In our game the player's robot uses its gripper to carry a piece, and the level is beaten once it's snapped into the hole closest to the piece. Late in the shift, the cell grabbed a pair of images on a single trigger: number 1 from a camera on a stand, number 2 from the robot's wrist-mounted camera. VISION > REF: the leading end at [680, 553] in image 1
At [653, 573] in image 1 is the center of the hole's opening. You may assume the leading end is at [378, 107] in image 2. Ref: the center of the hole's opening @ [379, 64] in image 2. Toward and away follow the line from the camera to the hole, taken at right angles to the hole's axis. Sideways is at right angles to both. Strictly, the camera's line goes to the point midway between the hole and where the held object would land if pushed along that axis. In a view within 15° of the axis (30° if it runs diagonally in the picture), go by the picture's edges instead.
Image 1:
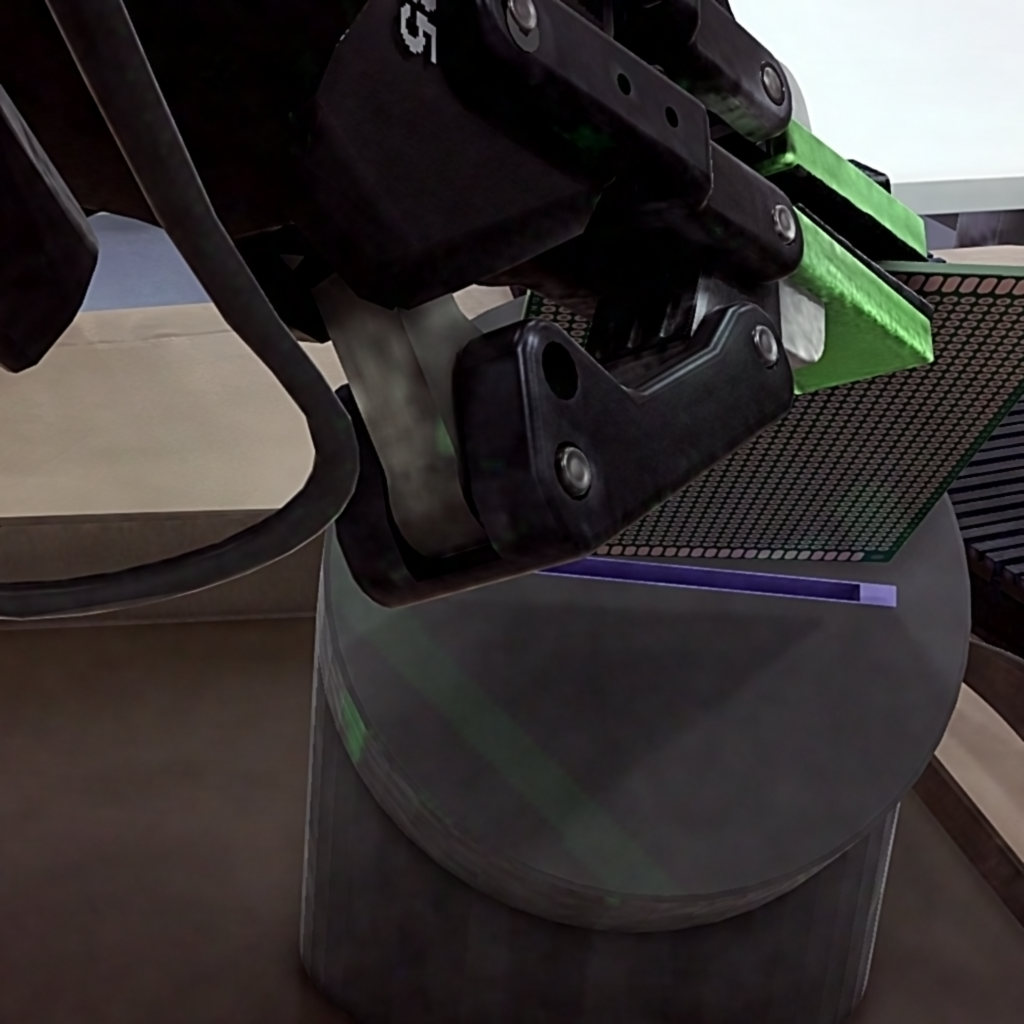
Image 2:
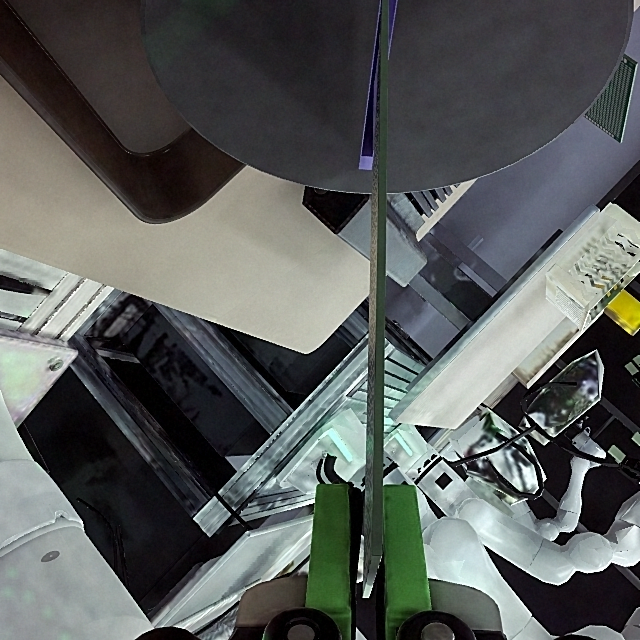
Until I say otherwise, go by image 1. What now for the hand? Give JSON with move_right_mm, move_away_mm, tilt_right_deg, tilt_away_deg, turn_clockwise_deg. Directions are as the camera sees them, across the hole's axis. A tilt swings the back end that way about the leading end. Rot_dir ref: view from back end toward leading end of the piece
{"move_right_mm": -2.7, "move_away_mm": -1.5, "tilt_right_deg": 1, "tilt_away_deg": 1, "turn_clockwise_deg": 4}
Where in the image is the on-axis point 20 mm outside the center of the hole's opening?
[673, 538]
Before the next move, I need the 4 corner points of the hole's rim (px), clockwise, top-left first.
[442, 544], [860, 584], [860, 601], [441, 562]
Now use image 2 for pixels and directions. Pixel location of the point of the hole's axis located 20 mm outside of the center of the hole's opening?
[378, 124]
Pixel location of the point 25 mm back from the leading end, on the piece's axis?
[377, 184]
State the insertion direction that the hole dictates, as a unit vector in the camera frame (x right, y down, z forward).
[0.04, -0.92, 0.40]
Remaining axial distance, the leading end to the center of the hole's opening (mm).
12 mm
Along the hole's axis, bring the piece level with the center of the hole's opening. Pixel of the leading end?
[379, 72]
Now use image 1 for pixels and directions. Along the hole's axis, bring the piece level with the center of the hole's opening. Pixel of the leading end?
[668, 574]
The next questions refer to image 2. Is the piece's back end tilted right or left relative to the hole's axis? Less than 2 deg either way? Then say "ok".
ok
